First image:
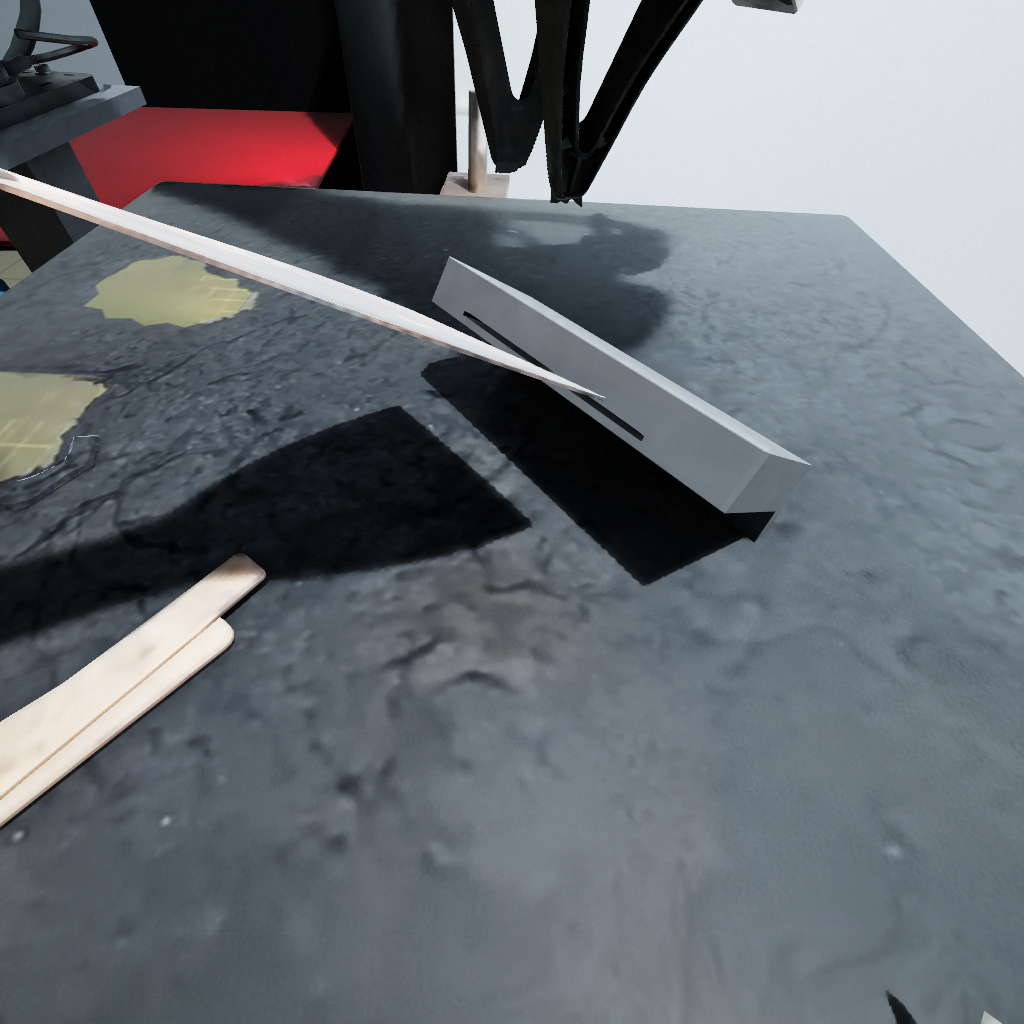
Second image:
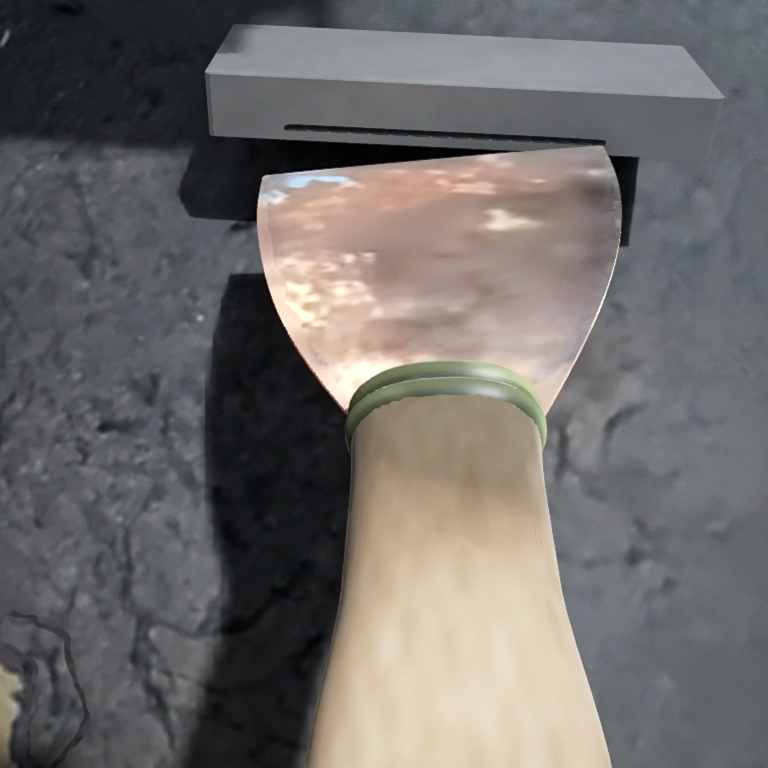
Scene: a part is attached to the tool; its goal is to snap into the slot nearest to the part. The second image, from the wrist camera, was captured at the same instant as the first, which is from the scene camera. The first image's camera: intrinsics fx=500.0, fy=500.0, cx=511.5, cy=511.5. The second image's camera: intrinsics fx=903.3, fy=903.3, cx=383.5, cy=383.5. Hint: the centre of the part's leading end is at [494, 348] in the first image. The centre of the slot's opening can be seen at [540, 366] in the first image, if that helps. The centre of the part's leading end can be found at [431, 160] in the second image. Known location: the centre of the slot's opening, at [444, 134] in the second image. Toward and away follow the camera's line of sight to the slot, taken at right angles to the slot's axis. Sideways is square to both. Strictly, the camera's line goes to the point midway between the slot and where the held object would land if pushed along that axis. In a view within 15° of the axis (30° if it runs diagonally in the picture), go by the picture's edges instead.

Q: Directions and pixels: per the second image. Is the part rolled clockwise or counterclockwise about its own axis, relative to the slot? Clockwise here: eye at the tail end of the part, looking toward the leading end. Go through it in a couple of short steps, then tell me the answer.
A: Across its leading end, its midline runs from [265, 174] to [602, 146]
Matched to the slot, that would run from [262, 152] to [600, 169]
So it's rolled about 8° counterclockwise
Answer: counterclockwise
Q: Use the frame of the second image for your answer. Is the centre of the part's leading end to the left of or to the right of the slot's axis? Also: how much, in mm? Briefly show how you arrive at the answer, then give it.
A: Leading end at [431, 160], slot at [444, 134]
Gap along the axis ≈ 15.7 mm
Pushed straight in, it lands at [430, 135]
Its miss has a component of 14.5 px left
Scale that way ≈ 4.19 px/mm
Offset = 14.5 / 4.19 = 3.5 mm
Answer: left, 3.5 mm
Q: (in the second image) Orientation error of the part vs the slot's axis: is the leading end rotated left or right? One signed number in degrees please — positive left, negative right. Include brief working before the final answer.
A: Leading end at [431, 160]
50 mm back along its center line: [433, 267]
If it were straight, that would be at [435, 268]
The difference has a component of 1.5 px left
At about 5.55 px/mm, that's 1.5 / 5.55 = 0.3 mm
Its tail end leans asin(0.3 / 50) = 0° that way
Answer: 0
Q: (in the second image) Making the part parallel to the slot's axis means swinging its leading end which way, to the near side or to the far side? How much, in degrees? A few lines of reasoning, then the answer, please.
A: If it were straight, the part would be seen about 22° from end-on
It's seen about 22° from end-on
Its tail end leans 22 - 22 = 0°
Answer: 0°
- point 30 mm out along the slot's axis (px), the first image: [461, 339]
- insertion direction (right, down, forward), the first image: [0.66, -0.01, 0.75]
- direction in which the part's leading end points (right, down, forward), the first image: [0.66, -0.01, 0.75]
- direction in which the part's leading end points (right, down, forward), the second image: [0.03, -0.59, 0.81]
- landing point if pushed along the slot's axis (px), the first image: [532, 361]
